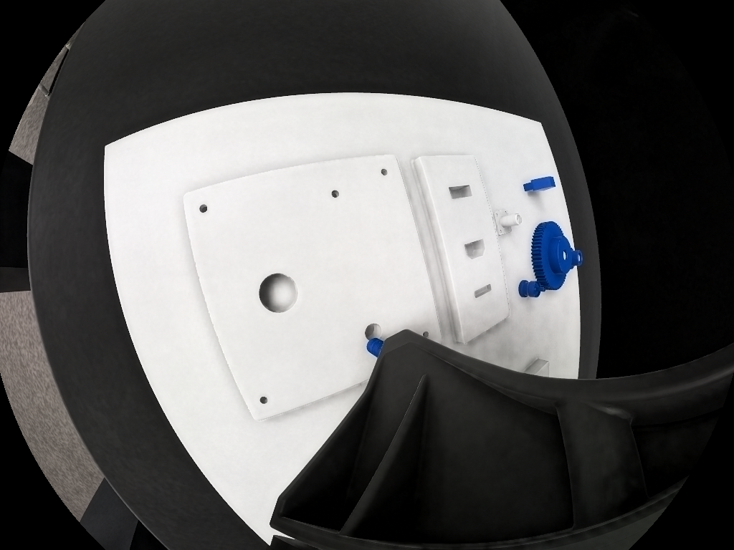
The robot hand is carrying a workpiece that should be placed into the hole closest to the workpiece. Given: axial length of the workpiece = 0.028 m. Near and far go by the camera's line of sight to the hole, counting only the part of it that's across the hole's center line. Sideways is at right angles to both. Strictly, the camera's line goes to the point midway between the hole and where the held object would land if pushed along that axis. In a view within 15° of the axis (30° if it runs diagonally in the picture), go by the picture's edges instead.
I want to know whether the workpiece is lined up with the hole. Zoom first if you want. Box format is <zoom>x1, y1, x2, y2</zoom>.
<zoom>330, 280, 430, 380</zoom>
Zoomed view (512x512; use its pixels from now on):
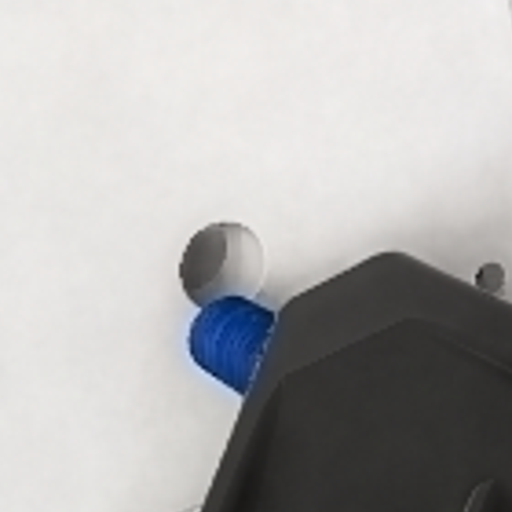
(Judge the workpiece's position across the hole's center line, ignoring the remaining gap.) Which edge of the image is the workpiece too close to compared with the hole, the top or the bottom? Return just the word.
bottom
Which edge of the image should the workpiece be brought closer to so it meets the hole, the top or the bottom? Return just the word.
top
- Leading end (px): [226, 334]
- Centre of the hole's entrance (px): [224, 267]
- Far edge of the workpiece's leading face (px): [258, 351]
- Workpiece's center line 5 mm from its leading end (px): [248, 348]
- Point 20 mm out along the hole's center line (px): [322, 313]
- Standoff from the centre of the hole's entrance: 2.5 mm
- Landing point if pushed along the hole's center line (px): [215, 328]
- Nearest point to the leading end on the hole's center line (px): [235, 272]
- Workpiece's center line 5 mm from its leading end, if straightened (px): [248, 347]
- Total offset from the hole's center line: 6.1 mm
